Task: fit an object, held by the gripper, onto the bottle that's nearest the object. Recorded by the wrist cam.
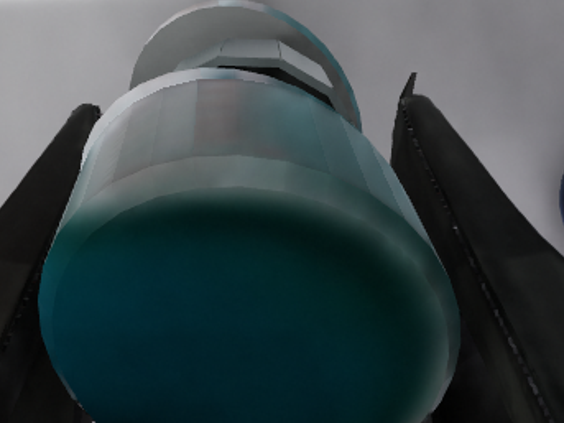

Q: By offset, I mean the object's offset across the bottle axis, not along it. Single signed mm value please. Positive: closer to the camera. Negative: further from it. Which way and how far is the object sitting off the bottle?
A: -5
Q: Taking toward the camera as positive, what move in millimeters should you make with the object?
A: 5 mm
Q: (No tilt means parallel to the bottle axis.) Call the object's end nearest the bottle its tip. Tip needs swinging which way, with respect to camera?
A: Away from the camera.
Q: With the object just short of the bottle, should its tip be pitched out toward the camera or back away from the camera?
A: Back away from the camera
